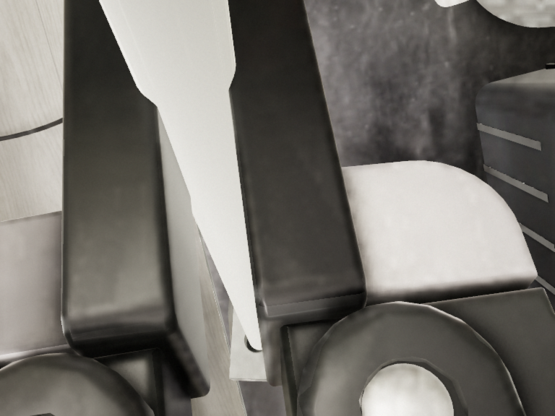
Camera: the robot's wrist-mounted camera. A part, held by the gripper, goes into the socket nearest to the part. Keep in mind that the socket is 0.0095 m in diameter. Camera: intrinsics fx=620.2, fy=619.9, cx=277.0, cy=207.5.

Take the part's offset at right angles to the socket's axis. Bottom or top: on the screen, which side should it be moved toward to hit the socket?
top
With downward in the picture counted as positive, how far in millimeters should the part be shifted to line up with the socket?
-1.2 mm
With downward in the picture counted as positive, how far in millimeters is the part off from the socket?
+1.2 mm
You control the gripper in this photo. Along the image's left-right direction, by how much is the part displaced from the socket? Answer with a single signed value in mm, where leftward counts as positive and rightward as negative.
-2.0 mm
